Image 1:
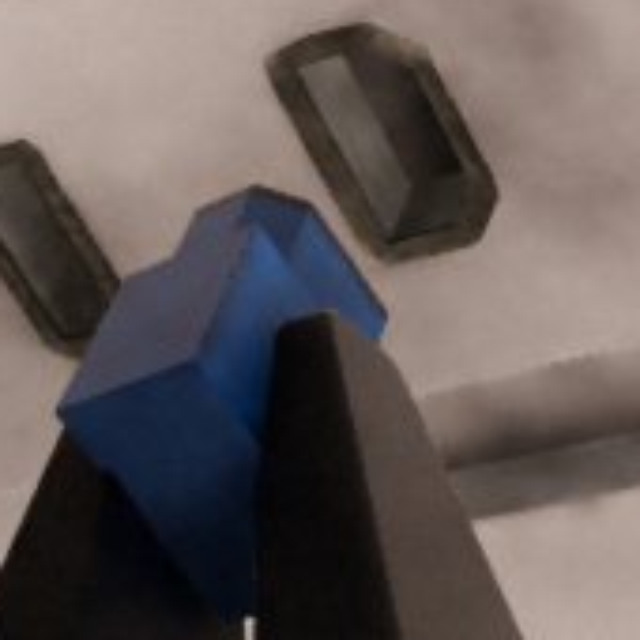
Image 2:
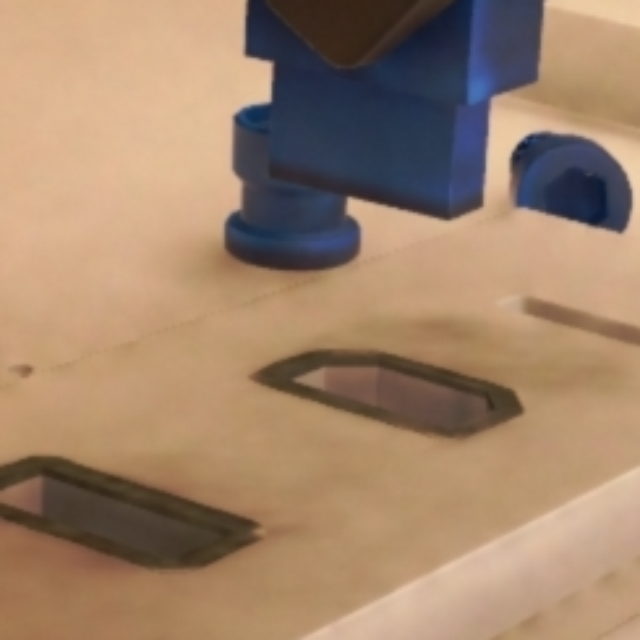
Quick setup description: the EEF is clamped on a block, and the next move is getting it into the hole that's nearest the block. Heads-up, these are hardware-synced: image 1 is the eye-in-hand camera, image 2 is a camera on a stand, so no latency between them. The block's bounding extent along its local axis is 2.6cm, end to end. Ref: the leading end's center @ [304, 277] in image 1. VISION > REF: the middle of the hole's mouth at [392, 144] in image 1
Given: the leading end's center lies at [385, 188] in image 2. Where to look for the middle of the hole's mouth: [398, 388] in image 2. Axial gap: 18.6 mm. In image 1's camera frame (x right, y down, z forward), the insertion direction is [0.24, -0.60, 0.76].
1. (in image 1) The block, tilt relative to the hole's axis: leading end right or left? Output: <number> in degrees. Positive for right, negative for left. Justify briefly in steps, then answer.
Leading end at [304, 277]
20 mm back along its center line: [232, 446]
If it were straight, that would be at [229, 445]
The difference has a component of 3.8 px right
At about 14.59 px/mm, that's 3.8 / 14.59 = 0.3 mm
Its back end leans asin(0.3 / 20) = 1° that way, so its leading end points left
=> -1
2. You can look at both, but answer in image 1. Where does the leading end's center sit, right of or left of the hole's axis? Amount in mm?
left, 2.1 mm
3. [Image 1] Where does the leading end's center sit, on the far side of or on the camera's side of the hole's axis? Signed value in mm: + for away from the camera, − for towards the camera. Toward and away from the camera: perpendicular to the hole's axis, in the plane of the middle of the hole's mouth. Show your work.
Image 1: leading end at [304, 277], hole at [392, 144]
Image 2: leading end at [385, 188], hole at [398, 388]
Let g be the gap along the axis, d the offset away from image 1's camera, and s the offset to the right in image 1
s ≈ -2.1 mm
In image 1 it looks 12.0 mm out along the axis: 0.56 g + 0.83 d + 0.01 s = 12.0
In image 2 it looks 16.8 mm out along the axis: 0.94 g - 0.34 d + 0.05 s = 16.8
Solving: g = 18.7 mm, d = 1.9 mm
=> 1.9
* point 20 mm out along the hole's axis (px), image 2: [408, 167]
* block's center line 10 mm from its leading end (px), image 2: [392, 72]
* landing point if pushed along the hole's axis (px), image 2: [375, 395]
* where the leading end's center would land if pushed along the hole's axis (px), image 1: [361, 150]
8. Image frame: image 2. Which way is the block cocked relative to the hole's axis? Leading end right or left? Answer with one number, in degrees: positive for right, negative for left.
-1
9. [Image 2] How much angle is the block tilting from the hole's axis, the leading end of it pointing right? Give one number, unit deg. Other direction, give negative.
-1
